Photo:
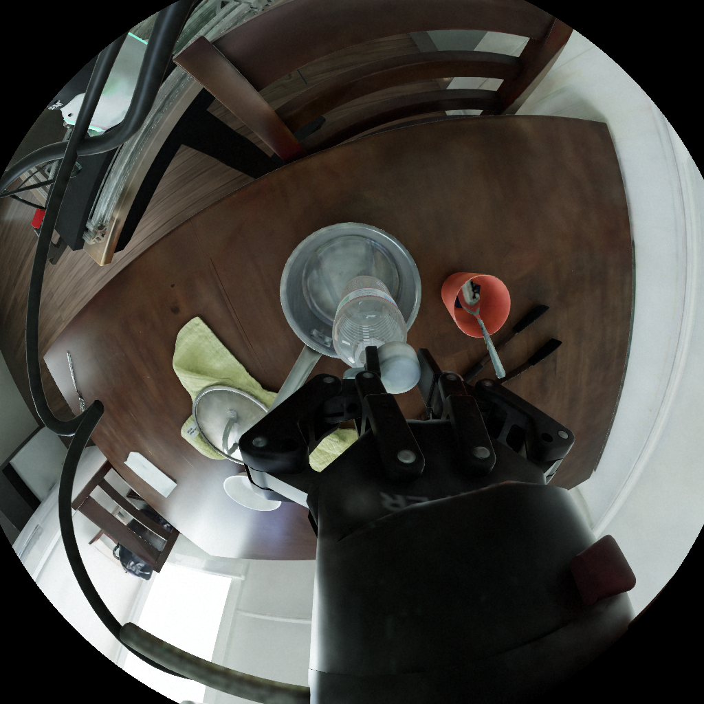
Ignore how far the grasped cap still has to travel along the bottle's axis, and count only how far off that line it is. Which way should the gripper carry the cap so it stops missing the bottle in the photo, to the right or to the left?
It should carry it to the left.
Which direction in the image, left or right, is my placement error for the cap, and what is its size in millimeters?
Right, 14.2 mm
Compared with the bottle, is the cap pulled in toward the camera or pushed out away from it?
Pulled in
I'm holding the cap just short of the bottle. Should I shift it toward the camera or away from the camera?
I should shift it away from the camera.
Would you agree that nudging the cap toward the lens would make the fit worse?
Yes
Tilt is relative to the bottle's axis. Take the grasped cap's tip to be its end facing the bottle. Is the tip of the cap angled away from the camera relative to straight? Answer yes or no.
no
